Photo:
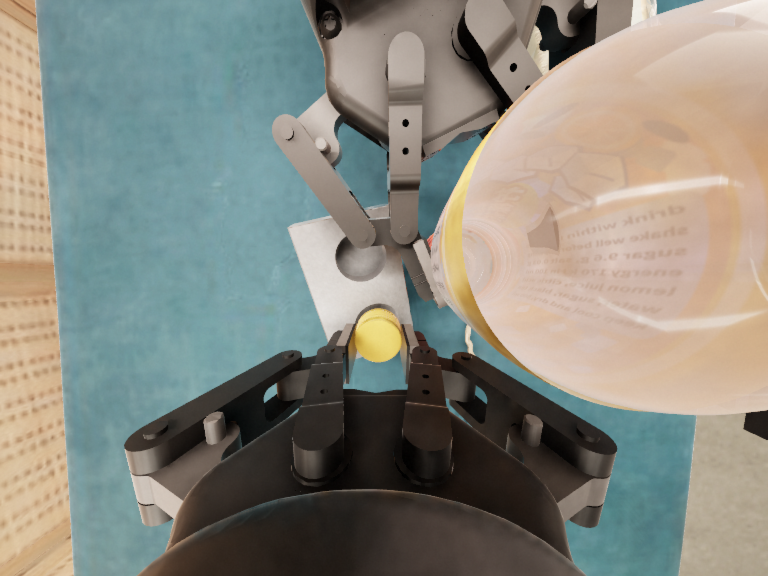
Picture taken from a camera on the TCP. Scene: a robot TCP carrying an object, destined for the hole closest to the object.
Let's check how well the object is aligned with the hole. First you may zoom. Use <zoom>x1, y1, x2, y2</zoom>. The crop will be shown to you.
<zoom>340, 290, 440, 390</zoom>
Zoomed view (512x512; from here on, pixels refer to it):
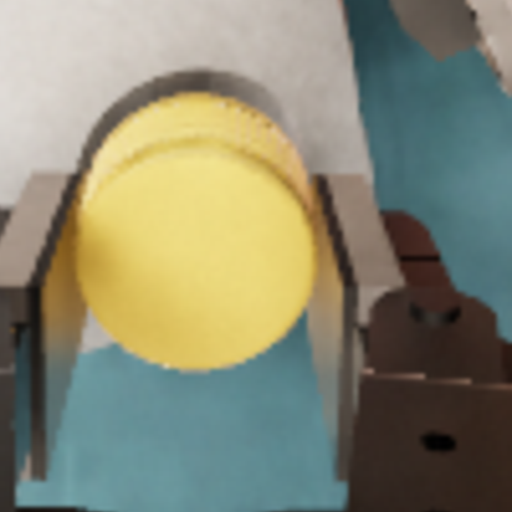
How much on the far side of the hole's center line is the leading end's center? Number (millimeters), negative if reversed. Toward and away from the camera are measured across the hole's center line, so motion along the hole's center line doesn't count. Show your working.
Leading end at (198, 202), hole at (192, 175)
Gap along the axis ≈ 7.7 mm
Pushed straight in, it lands at (188, 174)
Its miss has a component of 1.8 px nearer to the camera
Scale that way ≈ 6.03 px/mm
Offset = 1.8 / 6.03 = 0.3 mm
Final answer: -0.3
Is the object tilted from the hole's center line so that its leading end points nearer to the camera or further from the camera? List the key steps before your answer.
If it were straight, the object would be seen about 33° from end-on
It's seen about 20° from end-on
Its tail end leans 33 - 20 = 13° nearer to the camera, so its leading end points further from the camera
Final answer: further
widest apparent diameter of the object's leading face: 222 px
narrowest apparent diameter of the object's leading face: 211 px
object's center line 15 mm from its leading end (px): (197, 243)
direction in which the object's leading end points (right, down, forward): [-0.01, -0.17, 0.99]
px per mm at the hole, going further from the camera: 6.0
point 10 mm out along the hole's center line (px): (206, 211)
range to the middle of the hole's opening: 17.2 cm
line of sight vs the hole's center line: 31°
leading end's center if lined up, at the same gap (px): (202, 202)
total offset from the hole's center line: 0.7 mm
